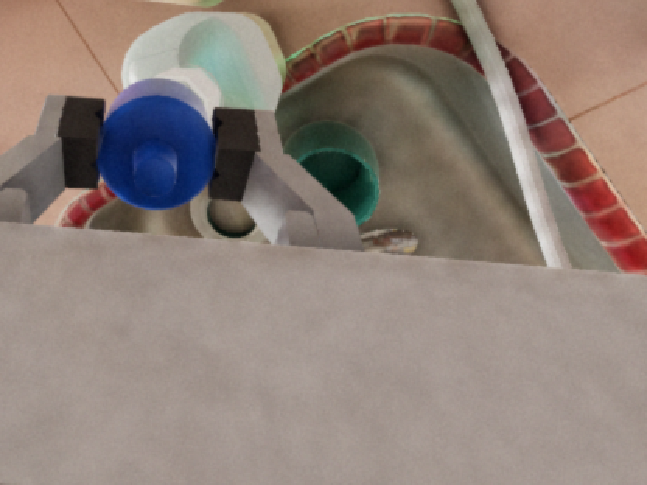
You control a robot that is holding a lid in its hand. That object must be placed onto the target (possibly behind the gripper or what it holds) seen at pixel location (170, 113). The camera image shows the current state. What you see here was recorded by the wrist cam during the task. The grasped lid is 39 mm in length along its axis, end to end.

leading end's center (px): [157, 127]
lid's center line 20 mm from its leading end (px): [155, 150]
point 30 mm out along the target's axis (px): [140, 135]
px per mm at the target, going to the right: 3.3
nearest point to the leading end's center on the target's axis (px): [164, 117]
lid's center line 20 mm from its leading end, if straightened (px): [135, 144]
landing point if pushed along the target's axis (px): [163, 123]
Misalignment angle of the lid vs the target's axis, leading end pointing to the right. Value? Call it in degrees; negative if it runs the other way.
-14.6
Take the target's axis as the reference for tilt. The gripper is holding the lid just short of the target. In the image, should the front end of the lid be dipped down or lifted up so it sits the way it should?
down
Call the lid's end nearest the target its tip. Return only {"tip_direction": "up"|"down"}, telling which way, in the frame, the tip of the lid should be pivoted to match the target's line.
{"tip_direction": "down"}
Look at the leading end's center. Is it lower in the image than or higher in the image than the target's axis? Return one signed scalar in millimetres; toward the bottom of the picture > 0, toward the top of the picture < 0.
3.1
